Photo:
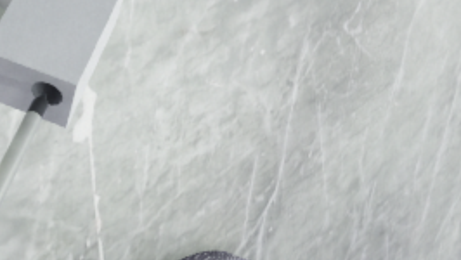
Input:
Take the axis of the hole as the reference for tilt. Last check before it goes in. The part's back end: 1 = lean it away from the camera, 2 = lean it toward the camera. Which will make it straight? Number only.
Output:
1

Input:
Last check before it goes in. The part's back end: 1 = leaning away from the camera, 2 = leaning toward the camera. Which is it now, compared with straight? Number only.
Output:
2

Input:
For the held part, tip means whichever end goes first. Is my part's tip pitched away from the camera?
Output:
Yes.
